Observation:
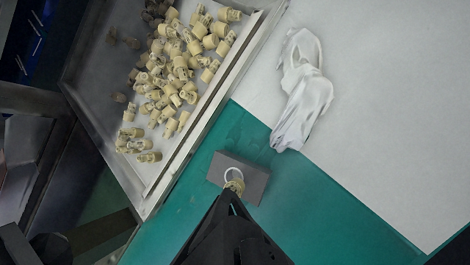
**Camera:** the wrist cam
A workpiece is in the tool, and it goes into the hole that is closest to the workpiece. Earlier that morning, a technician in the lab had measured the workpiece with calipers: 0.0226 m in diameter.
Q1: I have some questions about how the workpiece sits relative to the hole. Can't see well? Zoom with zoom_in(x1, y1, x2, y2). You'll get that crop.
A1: zoom_in(190, 140, 290, 240)
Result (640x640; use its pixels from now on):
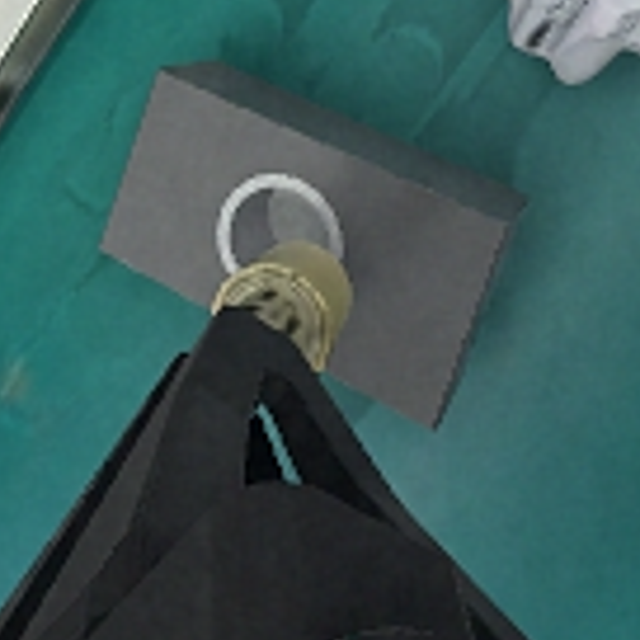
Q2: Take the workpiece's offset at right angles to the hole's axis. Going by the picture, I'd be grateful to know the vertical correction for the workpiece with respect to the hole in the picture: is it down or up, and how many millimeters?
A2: Up, 6 mm
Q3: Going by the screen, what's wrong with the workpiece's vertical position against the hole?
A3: It's low
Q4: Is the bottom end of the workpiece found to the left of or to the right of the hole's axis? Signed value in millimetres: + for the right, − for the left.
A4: 10
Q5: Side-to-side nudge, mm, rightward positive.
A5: -10 mm
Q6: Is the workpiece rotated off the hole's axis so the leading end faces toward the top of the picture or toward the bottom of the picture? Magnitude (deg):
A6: 2.8° up
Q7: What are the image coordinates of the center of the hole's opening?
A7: (278, 241)
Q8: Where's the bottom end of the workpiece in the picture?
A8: (302, 290)
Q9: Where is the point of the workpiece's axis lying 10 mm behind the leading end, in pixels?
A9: (286, 309)
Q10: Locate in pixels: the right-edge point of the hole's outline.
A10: (330, 246)
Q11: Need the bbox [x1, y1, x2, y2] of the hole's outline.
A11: [228, 186, 330, 296]
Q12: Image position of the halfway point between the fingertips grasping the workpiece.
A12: (232, 349)
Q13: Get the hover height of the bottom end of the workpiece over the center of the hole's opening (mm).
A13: 12
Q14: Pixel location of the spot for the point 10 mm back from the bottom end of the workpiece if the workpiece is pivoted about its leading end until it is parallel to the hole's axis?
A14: (284, 306)
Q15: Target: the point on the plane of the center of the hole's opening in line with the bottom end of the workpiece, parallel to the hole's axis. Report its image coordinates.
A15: (323, 273)
